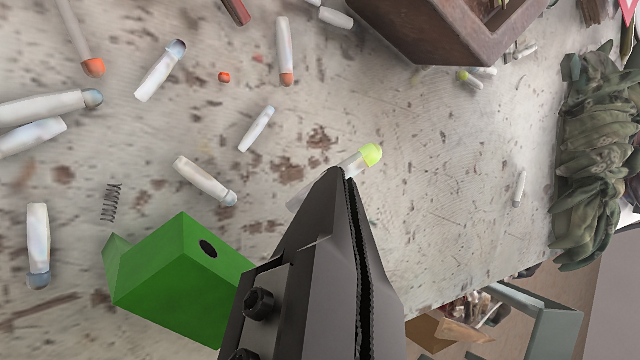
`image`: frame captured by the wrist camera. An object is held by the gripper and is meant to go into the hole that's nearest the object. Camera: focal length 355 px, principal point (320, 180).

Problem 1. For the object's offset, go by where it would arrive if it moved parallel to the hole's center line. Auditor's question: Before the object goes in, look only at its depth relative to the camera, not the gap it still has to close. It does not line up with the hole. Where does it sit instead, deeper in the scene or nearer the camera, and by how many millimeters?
Nearer the camera, 2.8 mm

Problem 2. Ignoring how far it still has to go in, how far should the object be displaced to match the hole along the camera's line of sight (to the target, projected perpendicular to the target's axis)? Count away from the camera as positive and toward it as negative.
+2.8 mm

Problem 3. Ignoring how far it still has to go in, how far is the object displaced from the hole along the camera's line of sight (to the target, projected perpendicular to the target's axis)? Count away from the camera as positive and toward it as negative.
-2.8 mm

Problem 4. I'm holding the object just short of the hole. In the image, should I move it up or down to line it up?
up
